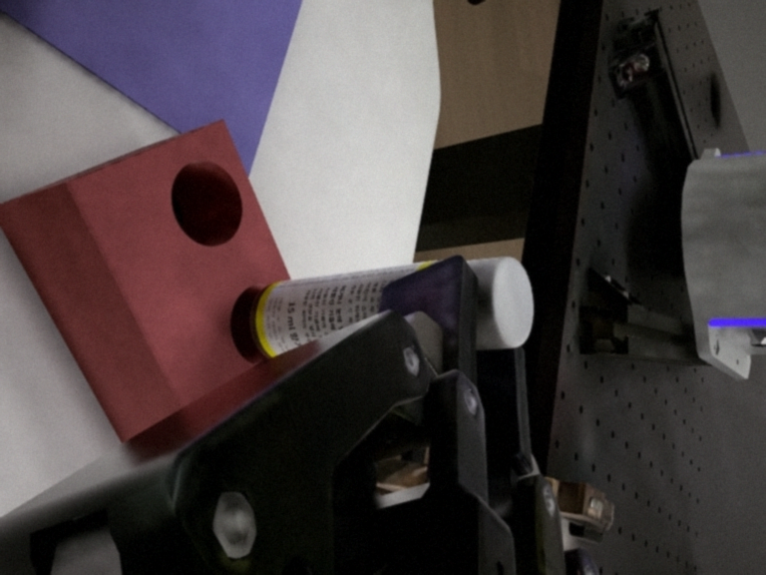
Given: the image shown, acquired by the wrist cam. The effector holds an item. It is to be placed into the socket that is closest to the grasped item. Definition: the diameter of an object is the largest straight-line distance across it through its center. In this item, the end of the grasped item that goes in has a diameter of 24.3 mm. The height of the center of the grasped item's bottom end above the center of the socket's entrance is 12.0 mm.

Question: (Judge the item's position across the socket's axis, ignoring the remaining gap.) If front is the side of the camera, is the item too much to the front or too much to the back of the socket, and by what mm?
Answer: Too much to the front, 5 mm.
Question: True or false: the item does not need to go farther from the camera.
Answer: False
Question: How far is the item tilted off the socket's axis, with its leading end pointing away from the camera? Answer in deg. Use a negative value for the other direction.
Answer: 0
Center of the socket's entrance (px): [262, 324]
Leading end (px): [277, 322]
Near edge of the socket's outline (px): [230, 326]
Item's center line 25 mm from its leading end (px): [341, 317]
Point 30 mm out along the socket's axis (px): [333, 320]
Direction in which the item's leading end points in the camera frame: [-0.79, 0.08, 0.60]
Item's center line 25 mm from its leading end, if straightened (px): [340, 317]
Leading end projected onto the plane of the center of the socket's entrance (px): [250, 323]
